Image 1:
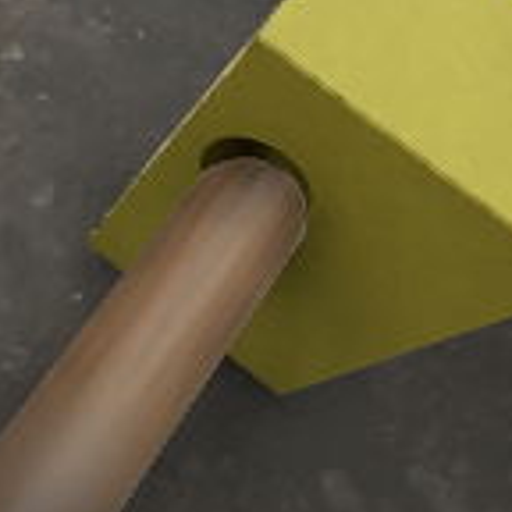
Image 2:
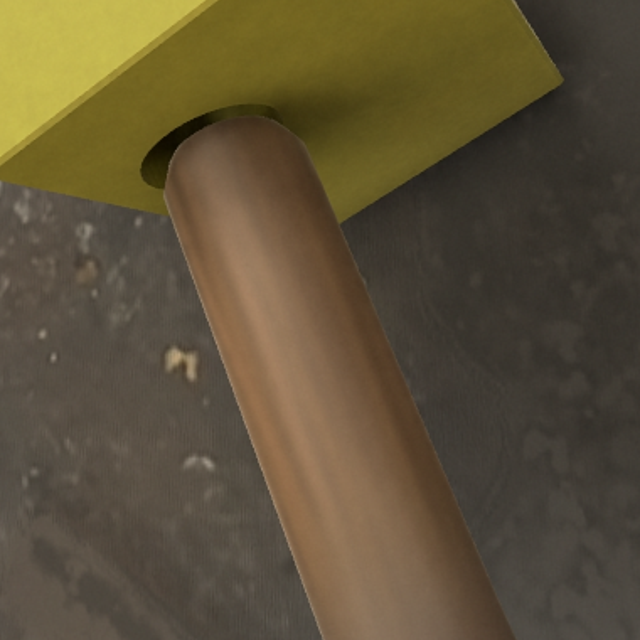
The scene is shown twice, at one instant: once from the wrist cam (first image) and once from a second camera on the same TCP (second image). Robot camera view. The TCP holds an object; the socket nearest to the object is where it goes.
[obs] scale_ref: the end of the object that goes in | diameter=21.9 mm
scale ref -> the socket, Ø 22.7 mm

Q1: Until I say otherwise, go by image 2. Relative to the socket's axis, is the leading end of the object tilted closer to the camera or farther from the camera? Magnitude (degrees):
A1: Farther, 4°
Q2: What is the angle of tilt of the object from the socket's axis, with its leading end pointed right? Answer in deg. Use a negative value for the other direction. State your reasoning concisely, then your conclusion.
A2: Leading end at (226, 147)
50 mm back along its center line: (352, 470)
If it were straight, that would be at (373, 463)
The difference has a component of 21.9 px left
At about 7.81 px/mm, that's 21.9 / 7.81 = 2.8 mm
Its tail end leans asin(2.8 / 50) = 3° that way, so its leading end points right
So: +3
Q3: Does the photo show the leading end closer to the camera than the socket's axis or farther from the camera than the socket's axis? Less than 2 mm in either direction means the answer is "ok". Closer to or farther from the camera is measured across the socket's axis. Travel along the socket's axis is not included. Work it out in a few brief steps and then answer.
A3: Image 2: leading end at (226, 147), socket at (213, 149)
Image 1: leading end at (260, 192), socket at (253, 182)
Let g be the gap along the axis, d the offset away from image 2's camera, and s the offset to the right in image 2
s ≈ 1.8 mm
In image 2 it looks 0.6 mm out along the axis: 0.9 g + 0.43 d = 0.6
In image 1 it looks 2.2 mm across the axis (right is positive): -0.54 d + 0.84 s = 2.2
Solving: g = 1.3 mm, d = -1.3 mm
So: ok
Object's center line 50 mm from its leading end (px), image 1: (124, 379)
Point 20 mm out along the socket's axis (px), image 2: (266, 264)
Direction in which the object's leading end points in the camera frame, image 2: [-0.37, -0.85, 0.37]
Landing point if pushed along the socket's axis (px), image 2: (223, 140)
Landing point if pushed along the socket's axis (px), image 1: (263, 188)
